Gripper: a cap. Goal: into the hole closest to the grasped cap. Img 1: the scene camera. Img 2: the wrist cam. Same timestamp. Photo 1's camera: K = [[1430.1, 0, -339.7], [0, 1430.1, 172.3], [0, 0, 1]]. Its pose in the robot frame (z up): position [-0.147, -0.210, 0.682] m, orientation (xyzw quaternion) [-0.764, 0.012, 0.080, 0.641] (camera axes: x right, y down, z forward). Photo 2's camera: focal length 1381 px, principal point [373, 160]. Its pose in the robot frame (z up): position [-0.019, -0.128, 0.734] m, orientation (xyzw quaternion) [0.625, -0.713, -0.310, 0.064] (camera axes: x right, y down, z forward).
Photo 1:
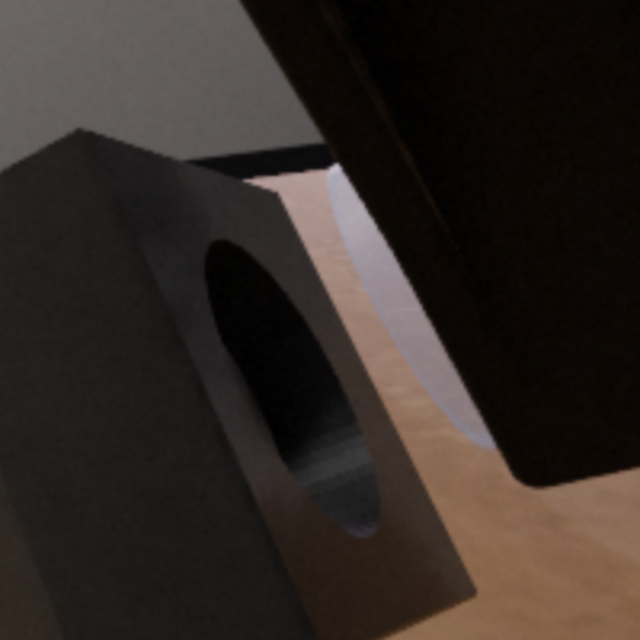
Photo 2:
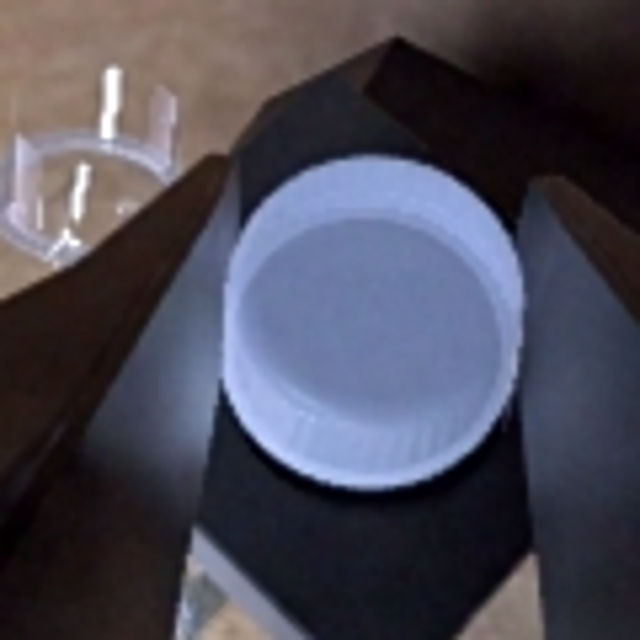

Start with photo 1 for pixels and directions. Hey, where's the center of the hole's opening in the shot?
[293, 382]
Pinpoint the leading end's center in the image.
[413, 302]
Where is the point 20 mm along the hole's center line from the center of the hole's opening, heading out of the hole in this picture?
[510, 295]
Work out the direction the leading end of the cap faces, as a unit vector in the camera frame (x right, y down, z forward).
[-0.70, 0.46, 0.55]
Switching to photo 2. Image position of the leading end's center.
[367, 339]
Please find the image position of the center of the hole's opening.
[371, 363]
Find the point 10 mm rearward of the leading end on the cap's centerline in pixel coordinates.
[374, 300]
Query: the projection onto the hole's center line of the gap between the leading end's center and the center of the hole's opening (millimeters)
12.8 mm
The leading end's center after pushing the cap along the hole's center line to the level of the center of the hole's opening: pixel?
[359, 384]
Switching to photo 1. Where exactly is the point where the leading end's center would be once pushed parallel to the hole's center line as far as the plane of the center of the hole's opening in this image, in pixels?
[279, 357]
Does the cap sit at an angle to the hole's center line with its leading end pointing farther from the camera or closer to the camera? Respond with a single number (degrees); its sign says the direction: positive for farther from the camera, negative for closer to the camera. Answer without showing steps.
0
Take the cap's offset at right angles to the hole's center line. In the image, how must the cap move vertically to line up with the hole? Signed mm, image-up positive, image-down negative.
-2.6 mm
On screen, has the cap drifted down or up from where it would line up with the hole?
Up
